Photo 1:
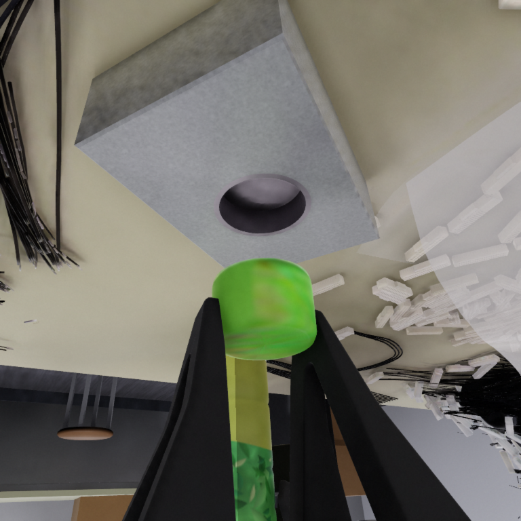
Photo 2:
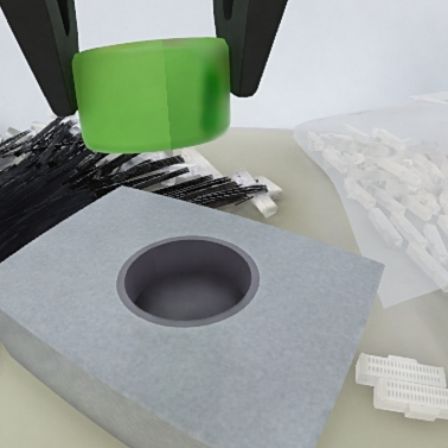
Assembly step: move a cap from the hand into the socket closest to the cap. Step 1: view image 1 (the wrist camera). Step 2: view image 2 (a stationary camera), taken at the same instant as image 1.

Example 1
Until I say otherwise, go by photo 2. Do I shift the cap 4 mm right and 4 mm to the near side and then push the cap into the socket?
Yes. It's already straight, so go ahead.
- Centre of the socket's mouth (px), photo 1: (262, 208)
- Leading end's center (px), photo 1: (261, 284)
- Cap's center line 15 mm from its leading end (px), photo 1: (264, 330)
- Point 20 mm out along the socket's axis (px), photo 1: (265, 254)
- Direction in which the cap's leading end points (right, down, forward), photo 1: [-0.05, -0.83, 0.55]
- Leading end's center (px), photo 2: (156, 131)
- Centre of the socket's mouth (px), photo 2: (187, 274)
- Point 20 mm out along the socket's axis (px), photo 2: (182, 201)
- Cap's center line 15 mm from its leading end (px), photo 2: (150, 60)
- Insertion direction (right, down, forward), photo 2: [0.03, 0.73, 0.68]
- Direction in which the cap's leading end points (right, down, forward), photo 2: [0.04, 0.75, 0.66]
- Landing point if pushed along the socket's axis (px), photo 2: (169, 265)
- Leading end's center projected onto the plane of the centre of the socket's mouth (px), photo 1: (256, 197)
